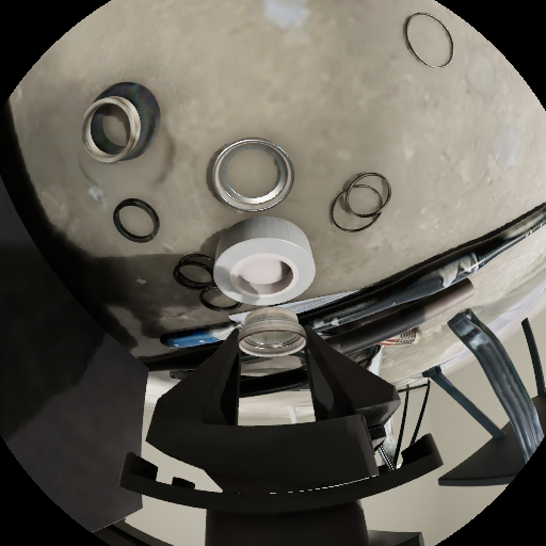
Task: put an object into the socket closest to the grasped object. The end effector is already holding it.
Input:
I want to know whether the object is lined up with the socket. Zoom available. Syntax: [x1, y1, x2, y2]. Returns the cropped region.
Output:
[210, 230, 350, 370]
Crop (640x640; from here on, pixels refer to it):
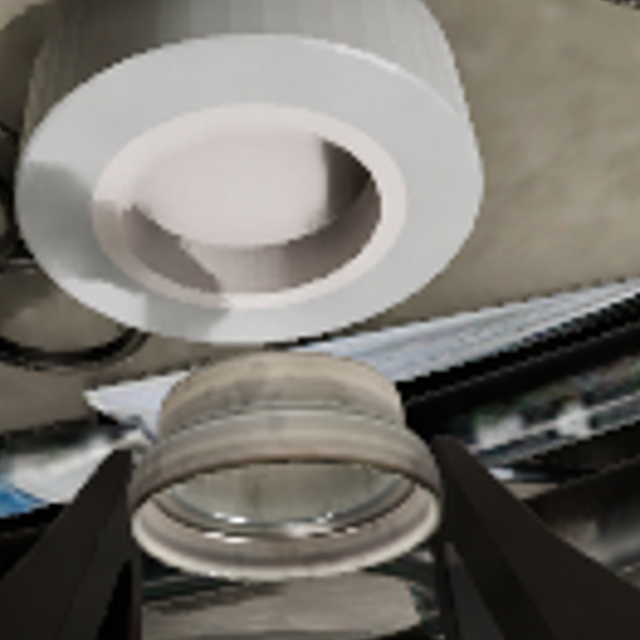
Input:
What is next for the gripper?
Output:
Move the object 3 mm left and 5 mm to the near side. Then slide it straight in.
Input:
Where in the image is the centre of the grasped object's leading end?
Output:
(279, 413)
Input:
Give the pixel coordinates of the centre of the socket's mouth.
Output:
(249, 218)
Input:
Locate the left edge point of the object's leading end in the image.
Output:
(159, 419)
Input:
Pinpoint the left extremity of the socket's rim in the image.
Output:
(118, 226)
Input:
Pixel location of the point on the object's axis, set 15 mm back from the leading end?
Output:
(285, 511)
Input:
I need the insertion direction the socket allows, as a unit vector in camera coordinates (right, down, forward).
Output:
[-0.06, -0.75, 0.65]
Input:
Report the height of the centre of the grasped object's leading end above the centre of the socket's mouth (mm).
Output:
31 mm
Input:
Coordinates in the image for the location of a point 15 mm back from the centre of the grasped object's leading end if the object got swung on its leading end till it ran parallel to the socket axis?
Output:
(286, 512)
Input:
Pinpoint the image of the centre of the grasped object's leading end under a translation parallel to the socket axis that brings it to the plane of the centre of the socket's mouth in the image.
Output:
(267, 237)
